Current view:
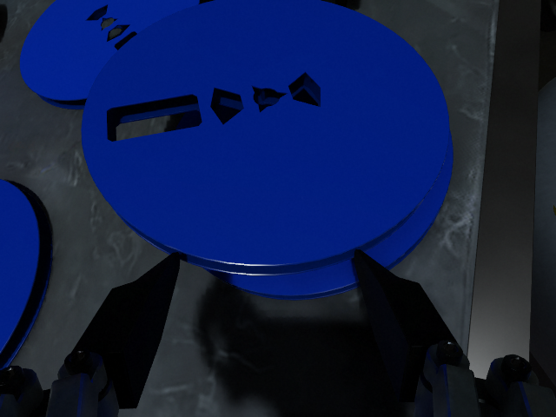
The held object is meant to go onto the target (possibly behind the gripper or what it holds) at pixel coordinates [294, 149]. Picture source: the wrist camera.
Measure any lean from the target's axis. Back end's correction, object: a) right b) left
b
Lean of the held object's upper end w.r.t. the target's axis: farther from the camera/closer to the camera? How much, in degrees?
0.7° farther
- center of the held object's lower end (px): x=267, y=113
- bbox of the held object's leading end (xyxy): [92, 12, 440, 275]
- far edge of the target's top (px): x=260, y=54
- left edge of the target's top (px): x=161, y=197
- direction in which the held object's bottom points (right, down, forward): [0.00, 0.50, 0.87]
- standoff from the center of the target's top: 37 mm
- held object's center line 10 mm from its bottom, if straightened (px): x=262, y=100
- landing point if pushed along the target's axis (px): x=281, y=152
